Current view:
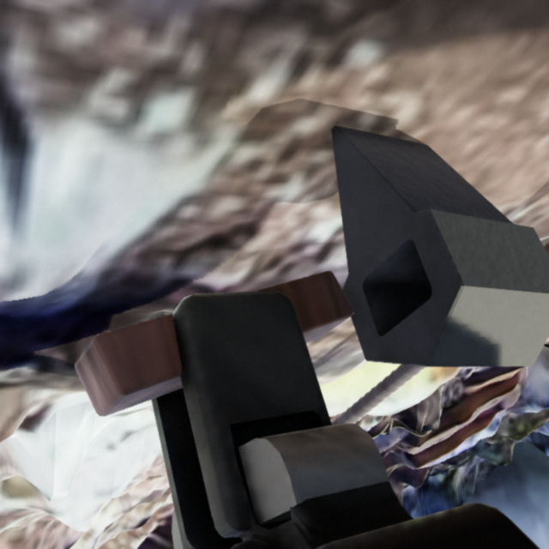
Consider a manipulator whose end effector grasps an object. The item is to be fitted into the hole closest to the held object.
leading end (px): (327, 304)
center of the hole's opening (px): (395, 288)
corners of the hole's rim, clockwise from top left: (359, 283), (411, 236), (435, 294), (379, 338)
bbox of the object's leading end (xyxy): [298, 267, 359, 339]
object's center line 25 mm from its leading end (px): (231, 337)
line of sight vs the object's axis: 48 degrees
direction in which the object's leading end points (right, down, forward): [0.75, -0.21, 0.62]
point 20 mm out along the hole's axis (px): (321, 282)
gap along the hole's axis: 1.6 cm
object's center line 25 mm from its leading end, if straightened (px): (220, 298)
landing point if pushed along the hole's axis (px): (387, 308)
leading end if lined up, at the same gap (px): (335, 283)
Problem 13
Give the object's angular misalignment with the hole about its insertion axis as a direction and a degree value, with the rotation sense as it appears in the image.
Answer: clockwise 7 deg
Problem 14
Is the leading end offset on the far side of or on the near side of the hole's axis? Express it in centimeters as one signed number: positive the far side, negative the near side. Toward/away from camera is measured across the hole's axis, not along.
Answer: 0.2
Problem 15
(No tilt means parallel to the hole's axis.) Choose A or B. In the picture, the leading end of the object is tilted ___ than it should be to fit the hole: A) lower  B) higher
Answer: B
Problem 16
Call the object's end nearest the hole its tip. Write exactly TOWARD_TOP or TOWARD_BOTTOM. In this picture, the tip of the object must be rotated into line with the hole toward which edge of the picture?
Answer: TOWARD_BOTTOM
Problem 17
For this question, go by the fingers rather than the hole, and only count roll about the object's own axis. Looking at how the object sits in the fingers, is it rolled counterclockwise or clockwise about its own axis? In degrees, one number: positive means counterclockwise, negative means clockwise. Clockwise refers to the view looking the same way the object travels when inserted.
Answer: -5
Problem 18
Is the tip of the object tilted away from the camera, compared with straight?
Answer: Yes
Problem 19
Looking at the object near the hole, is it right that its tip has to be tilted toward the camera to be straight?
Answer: Yes
